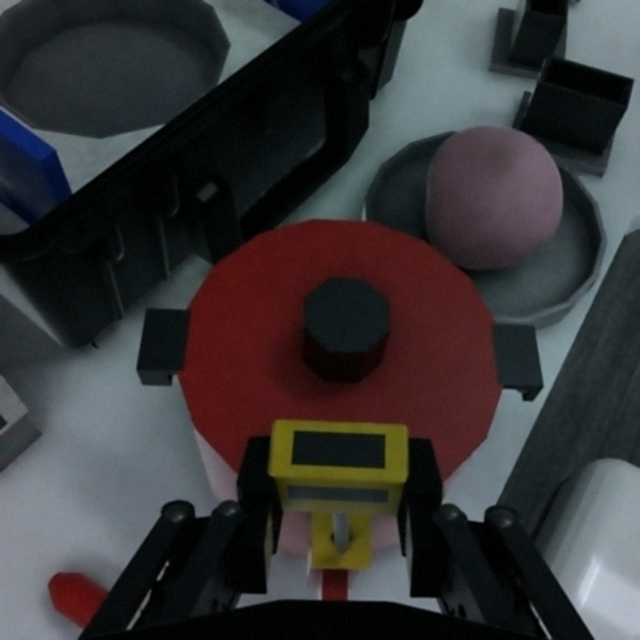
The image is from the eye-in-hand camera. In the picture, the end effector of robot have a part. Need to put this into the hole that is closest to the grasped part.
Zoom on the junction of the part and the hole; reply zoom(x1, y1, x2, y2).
zoom(290, 480, 390, 580)
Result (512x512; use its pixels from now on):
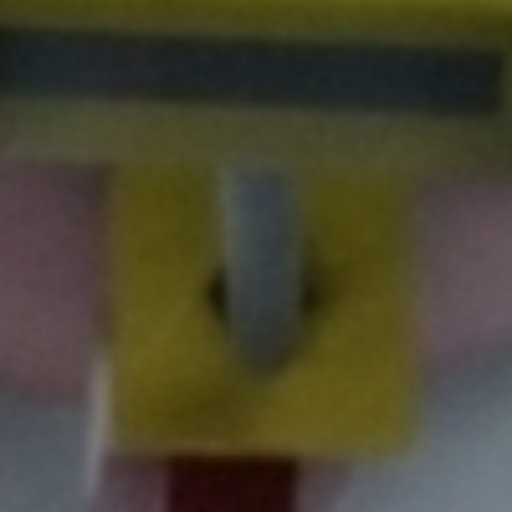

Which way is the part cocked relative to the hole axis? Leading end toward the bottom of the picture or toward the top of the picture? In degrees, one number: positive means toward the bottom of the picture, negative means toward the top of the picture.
4.3

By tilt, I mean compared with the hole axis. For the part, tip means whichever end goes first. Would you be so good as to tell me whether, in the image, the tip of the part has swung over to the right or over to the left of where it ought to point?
It has swung 4.7° over to the right.

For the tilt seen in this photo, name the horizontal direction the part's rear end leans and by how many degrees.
Left, 4.7°

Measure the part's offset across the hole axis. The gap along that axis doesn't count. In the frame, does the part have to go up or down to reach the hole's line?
It has to go up in the frame.
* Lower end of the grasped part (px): (266, 366)
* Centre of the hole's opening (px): (262, 290)
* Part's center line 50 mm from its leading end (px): (256, 47)
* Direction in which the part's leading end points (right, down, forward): [0.04, 0.57, 0.82]

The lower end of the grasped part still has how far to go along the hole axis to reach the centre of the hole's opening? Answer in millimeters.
Unclear when looking along the axis: about 0 to 13 mm. A look from the side would settle it.
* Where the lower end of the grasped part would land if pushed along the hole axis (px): (264, 373)
